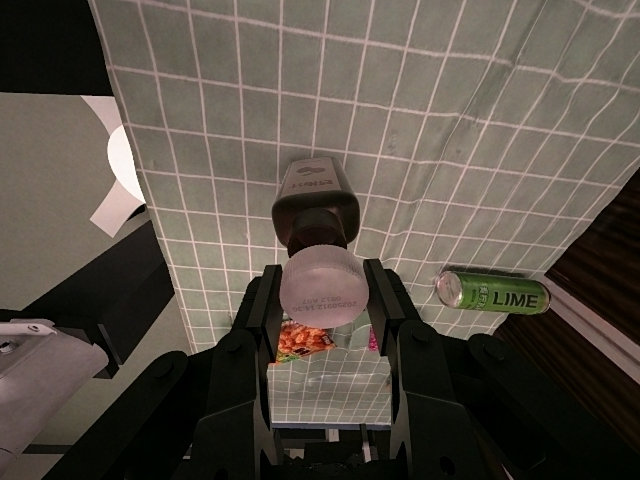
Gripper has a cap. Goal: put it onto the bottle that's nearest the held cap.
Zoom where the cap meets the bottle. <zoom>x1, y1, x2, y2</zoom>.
<zoom>260, 200, 380, 320</zoom>
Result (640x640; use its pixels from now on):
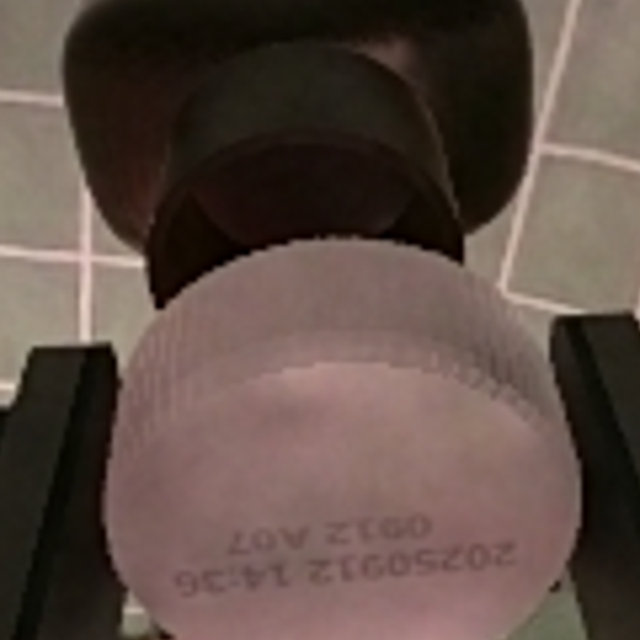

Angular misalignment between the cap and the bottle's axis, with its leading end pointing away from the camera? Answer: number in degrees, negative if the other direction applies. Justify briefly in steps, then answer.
If it were straight, the cap would be seen about 42° from end-on
It's seen about 42° from end-on
Its back end leans 42 - 42 = 0°
Answer: 0

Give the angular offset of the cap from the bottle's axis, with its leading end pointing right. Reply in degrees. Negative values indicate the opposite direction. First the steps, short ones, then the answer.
Leading end at [337, 416]
10 mm back along its center line: [342, 493]
If it were straight, that would be at [342, 493]
The difference has a component of 0.1 px left
At about 11.29 px/mm, that's 0.1 / 11.29 = 0.0 mm
Its back end leans asin(0.0 / 10) = 0° that way
Answer: 0

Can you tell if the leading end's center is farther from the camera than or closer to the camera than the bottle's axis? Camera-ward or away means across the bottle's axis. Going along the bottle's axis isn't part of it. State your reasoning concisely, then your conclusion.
Leading end at [337, 416], bottle at [306, 270]
Gap along the axis ≈ 18.7 mm
Pushed straight on, it lands at [331, 300]
Its miss has a component of 31.3 px farther from the camera
Scale that way ≈ 7.5 px/mm
Offset = 31.3 / 7.5 = 4.2 mm
Answer: farther

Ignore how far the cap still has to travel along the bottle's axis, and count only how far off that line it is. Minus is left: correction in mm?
-2.6 mm

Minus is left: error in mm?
2.6 mm
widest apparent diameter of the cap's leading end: 435 px
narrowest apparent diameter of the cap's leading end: 328 px
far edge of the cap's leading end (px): [342, 564]
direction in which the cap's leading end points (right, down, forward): [-0.02, -0.53, 0.85]
